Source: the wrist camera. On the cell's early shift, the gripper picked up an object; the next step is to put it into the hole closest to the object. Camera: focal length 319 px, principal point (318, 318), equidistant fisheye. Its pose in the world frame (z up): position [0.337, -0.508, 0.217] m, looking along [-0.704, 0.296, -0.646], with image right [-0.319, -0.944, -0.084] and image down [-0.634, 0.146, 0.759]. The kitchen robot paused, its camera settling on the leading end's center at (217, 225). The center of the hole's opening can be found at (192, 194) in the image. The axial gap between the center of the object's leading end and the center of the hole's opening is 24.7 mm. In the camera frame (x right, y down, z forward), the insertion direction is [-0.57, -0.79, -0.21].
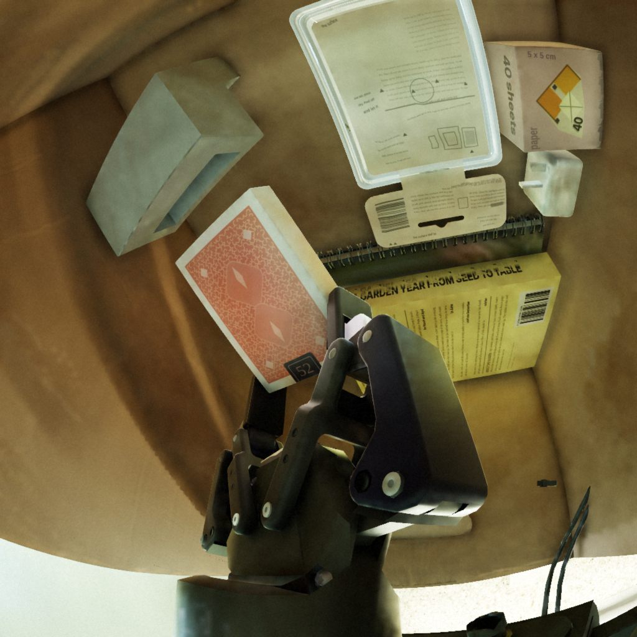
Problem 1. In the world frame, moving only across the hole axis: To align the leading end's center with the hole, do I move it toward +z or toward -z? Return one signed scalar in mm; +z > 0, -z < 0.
-3.7
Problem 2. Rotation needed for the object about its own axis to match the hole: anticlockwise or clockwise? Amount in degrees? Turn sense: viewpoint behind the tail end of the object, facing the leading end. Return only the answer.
Anticlockwise, 3 degrees
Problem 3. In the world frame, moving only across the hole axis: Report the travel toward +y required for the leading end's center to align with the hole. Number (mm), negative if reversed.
4.4
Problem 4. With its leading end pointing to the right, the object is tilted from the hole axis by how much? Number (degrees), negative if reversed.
1
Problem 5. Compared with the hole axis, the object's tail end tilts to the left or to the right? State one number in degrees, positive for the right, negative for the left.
-1
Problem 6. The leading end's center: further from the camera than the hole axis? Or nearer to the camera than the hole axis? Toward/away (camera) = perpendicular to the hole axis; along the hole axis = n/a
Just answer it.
Nearer
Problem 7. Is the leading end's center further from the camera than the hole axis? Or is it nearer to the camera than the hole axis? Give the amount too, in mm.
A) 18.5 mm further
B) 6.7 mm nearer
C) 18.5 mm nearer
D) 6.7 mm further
B
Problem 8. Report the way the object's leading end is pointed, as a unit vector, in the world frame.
[0.82, 0.35, -0.45]
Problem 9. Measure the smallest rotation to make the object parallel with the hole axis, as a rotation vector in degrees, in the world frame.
[1, -2, 0]
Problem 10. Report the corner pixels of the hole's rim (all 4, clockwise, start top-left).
(215, 154), (240, 151), (176, 224), (152, 234)
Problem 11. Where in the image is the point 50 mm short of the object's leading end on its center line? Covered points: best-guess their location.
(271, 303)
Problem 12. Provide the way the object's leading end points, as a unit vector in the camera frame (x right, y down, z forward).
[-0.55, -0.81, -0.19]
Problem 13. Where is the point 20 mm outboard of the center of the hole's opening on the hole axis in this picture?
(211, 222)
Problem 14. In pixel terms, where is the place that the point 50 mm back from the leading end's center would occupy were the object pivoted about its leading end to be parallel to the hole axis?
(273, 302)
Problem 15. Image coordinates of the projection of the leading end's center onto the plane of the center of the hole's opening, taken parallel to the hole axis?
(192, 189)
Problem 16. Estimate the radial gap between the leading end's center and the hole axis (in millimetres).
6.9 mm
